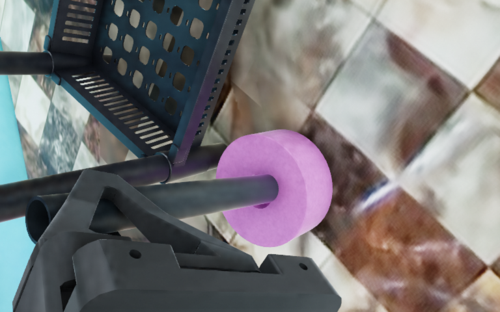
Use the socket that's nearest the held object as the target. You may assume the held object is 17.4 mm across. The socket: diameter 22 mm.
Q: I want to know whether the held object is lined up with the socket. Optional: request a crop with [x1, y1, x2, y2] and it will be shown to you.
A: [180, 110, 320, 250]
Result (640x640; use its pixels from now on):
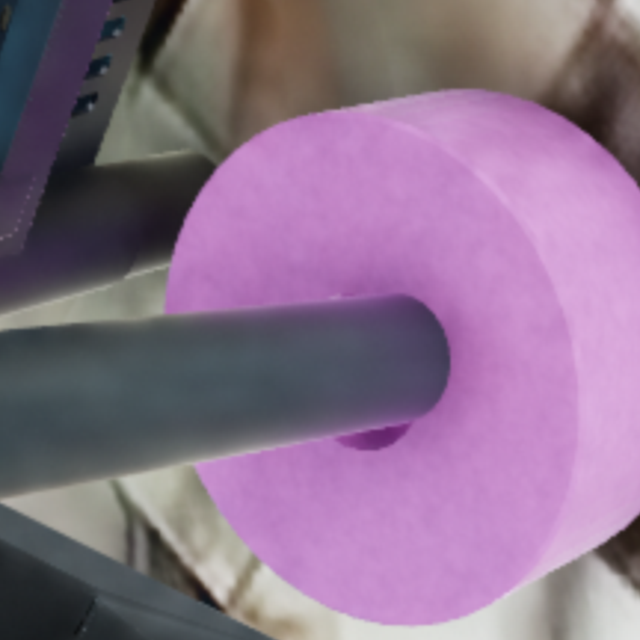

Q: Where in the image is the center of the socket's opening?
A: [356, 372]

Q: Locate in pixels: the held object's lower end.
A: [395, 357]

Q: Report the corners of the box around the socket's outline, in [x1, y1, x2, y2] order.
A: [293, 294, 421, 450]

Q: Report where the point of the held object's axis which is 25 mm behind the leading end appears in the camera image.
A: [280, 374]

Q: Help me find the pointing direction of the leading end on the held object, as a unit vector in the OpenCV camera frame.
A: [0.60, -0.02, 0.80]

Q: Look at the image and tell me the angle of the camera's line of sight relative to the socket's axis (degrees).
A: 39

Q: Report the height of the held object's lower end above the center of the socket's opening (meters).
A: 0.0040

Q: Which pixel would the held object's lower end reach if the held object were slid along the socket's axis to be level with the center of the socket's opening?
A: [412, 351]

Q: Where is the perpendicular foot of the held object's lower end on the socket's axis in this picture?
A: [338, 379]

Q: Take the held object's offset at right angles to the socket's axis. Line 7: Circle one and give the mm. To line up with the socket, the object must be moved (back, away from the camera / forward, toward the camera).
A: Back, away from the camera, 10.6 mm

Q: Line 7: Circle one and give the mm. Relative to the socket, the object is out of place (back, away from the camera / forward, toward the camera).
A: Forward, toward the camera, 10.6 mm

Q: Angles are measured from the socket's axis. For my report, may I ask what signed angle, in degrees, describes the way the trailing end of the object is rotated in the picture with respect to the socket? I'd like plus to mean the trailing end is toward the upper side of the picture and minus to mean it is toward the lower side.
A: +6°

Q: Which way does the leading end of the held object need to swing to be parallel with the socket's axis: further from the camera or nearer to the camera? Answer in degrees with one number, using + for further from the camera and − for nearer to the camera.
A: -4

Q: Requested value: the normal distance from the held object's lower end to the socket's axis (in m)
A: 0.0106
